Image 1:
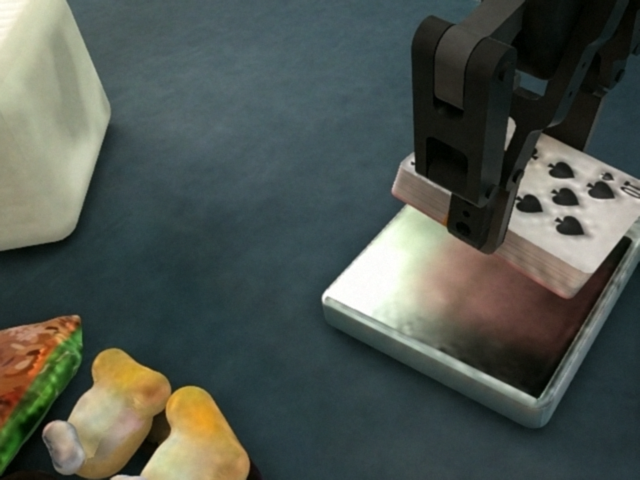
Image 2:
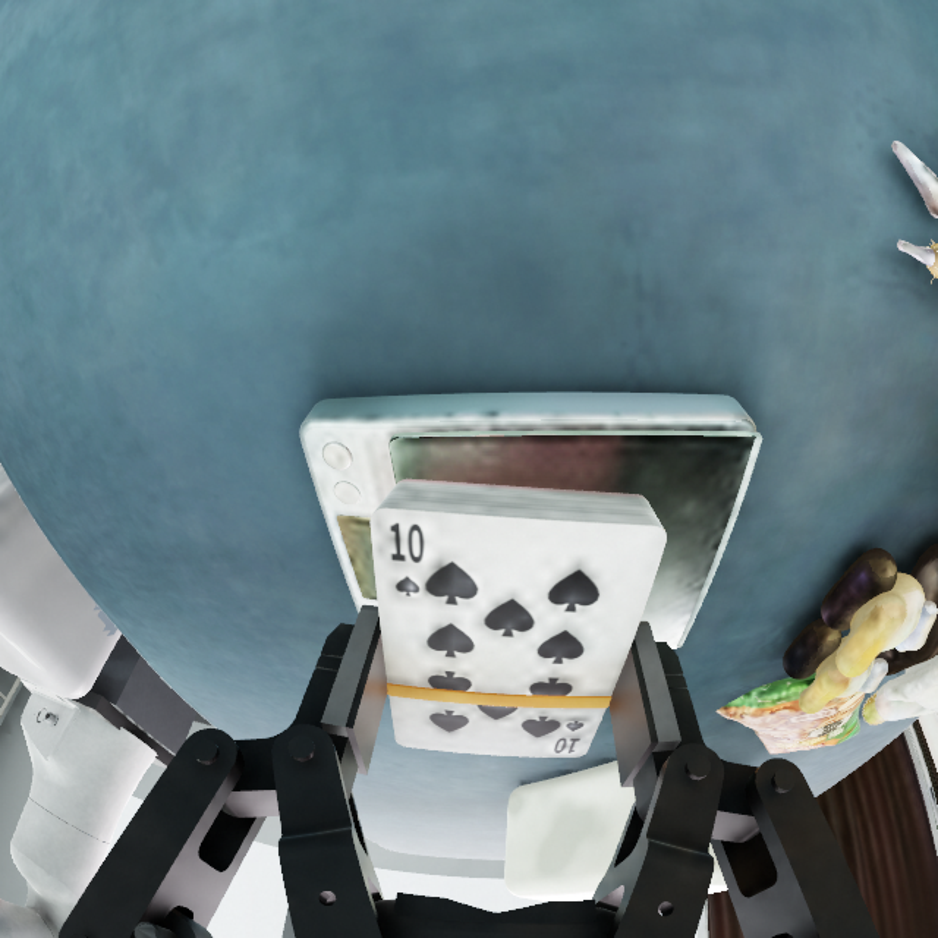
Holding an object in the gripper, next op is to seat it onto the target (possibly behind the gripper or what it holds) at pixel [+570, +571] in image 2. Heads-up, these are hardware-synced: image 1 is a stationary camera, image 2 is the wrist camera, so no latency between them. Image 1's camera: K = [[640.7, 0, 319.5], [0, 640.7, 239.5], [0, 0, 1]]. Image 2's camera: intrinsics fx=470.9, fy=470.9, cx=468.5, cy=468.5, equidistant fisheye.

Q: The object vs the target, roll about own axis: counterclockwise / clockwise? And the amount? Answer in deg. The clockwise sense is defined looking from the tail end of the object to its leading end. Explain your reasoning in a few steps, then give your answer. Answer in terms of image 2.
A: Across its leading end, its midline runs from [398, 617] to [615, 631]
Matched to the target, that would run from [399, 624] to [616, 624]
So it's rolled about 5° clockwise
So: Clockwise, 5°
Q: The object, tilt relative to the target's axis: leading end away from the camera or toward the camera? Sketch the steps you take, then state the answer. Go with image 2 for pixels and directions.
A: If it were straight, the object would be seen about 55° from end-on
It's seen about 45° from end-on
Its tail end leans 55 - 45 = 10° toward the camera, so its leading end points away from the camera
So: Away
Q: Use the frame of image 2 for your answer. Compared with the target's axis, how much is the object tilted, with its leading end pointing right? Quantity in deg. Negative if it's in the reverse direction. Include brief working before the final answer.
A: Leading end at [507, 627]
10 mm back along its center line: [507, 655]
If it were straight, that would be at [507, 658]
The difference has a component of 0.7 px right
At about 3.97 px/mm, that's 0.7 / 3.97 = 0.2 mm
Its tail end leans asin(0.2 / 10) = 1° that way, so its leading end points left
So: -1
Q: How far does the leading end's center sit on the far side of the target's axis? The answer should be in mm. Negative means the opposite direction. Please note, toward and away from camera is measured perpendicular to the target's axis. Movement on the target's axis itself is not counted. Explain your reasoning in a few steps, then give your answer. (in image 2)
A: Image 2: leading end at [507, 627], target at [570, 571]
Image 1: leading end at [510, 204], target at [478, 268]
Let g be the gap along the axis, d the offset away from image 2's camera, and s the offset to the right in image 2
s ≈ -18.6 mm
In image 2 it looks 13.1 mm out along the axis: 0.75 g + 0.66 d + 0.06 s = 13.1
In image 1 it looks 12.2 mm across the axis (right is positive): -0.93 d - 0.37 s = 12.2
Solving: g = 24.0 mm, d = -5.7 mm
So: -5.7
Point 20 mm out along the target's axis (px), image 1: [479, 234]
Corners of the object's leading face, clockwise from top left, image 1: [387, 193], [465, 127], [639, 216], [569, 303]
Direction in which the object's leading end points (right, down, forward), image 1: [0.01, 0.65, 0.76]
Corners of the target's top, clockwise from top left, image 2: [386, 438], [762, 437], [680, 648], [430, 653]
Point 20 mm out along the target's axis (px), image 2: [575, 624]
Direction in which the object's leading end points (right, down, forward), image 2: [0.08, -0.44, 0.89]
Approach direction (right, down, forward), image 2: [0.07, -0.58, 0.81]
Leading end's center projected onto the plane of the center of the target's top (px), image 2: [509, 562]
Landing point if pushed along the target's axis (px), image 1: [507, 245]
